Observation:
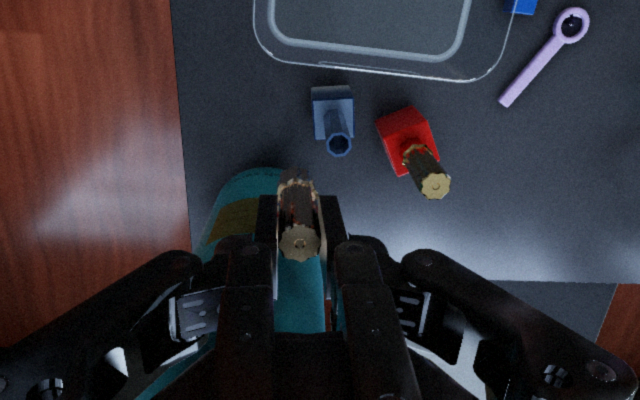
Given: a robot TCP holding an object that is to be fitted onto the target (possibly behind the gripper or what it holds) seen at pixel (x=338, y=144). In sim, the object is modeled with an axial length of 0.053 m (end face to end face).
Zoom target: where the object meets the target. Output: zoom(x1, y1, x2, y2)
zoom(190, 80, 370, 260)
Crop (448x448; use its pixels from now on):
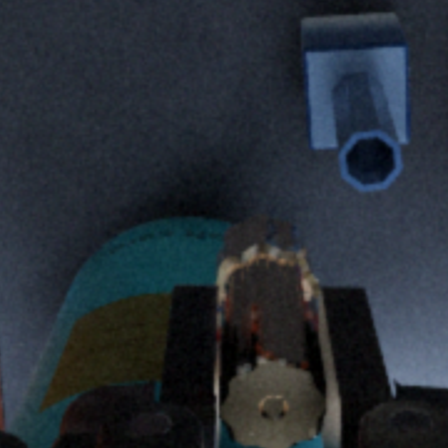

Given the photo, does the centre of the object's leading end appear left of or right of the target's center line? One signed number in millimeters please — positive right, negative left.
-21.7

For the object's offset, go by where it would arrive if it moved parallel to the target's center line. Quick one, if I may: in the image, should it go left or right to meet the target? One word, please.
right

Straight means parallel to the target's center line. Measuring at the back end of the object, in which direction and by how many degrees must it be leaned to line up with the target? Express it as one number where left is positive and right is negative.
+3°

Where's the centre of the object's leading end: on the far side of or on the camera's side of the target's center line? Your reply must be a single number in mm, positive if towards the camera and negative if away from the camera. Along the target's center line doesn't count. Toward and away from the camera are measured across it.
-7.5
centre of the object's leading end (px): [262, 256]
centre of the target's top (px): [370, 161]
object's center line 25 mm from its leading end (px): [267, 317]
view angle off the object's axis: 23 degrees
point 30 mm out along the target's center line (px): [380, 213]
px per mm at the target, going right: 4.9
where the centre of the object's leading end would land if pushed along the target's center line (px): [266, 202]
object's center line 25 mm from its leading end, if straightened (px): [258, 316]
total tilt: 3 degrees
